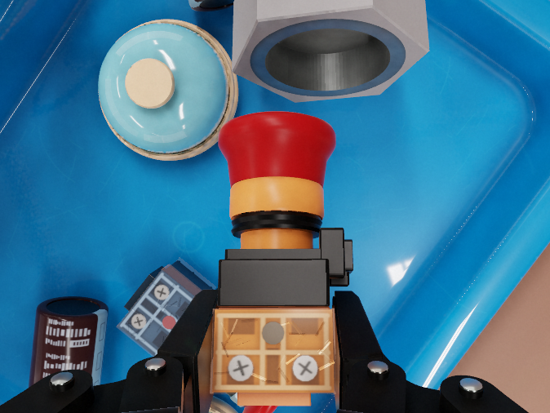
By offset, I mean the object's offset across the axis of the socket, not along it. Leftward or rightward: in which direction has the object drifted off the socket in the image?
Leftward

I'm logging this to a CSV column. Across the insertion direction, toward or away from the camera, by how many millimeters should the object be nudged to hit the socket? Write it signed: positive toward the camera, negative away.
-3.1

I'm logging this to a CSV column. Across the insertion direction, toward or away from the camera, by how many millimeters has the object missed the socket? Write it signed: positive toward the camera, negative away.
3.1

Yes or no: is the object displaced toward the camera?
Yes
